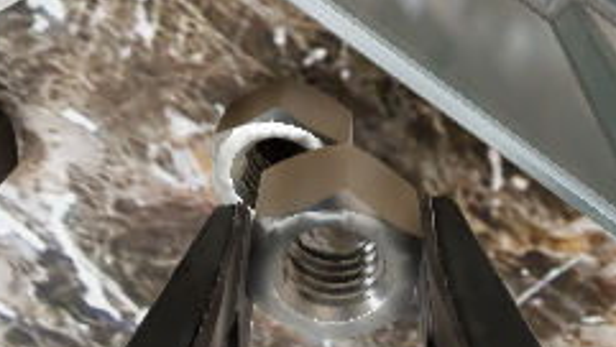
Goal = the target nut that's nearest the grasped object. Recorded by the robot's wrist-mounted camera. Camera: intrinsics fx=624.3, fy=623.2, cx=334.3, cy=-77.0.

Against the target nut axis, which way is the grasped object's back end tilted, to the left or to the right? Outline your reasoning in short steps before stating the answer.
Leading end at x=333, y=210
10 mm back along its center line: x=332, y=261
If it were straight, that would be at x=325, y=260
The difference has a component of 6.9 px to the right
At about 7.08 px/mm, that's 6.9 / 7.08 = 1.0 mm
Its back end leans asin(1.0 / 10) = 6° that way, so its leading end points to the left
=> Right
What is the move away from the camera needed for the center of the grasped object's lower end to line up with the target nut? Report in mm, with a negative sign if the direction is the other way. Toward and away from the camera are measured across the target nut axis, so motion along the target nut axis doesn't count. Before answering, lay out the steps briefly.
Leading end at x=333, y=210, target nut at x=278, y=178
Gap along the axis ≈ 8.1 mm
Pushed straight on, it lands at x=339, y=175
Its miss has a component of 17.6 px nearer to the camera
Scale that way ≈ 4.87 px/mm
Offset = 17.6 / 4.87 = 3.6 mm
=> 3.6
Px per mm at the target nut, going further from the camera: 4.8
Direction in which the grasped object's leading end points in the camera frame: [0.02, -0.30, 0.95]
